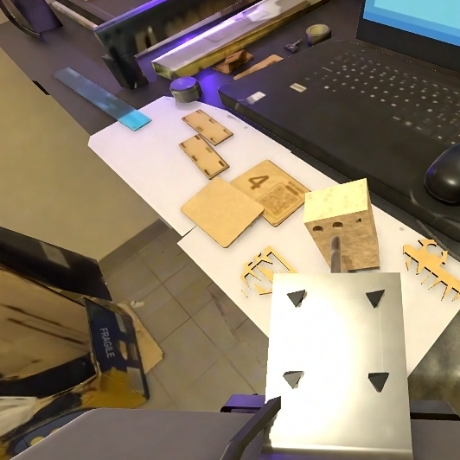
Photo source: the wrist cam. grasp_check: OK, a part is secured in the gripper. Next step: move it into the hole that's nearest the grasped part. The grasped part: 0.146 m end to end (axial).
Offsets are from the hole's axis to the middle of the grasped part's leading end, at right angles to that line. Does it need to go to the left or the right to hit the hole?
right
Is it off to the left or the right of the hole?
left
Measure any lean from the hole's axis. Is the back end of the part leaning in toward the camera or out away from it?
toward
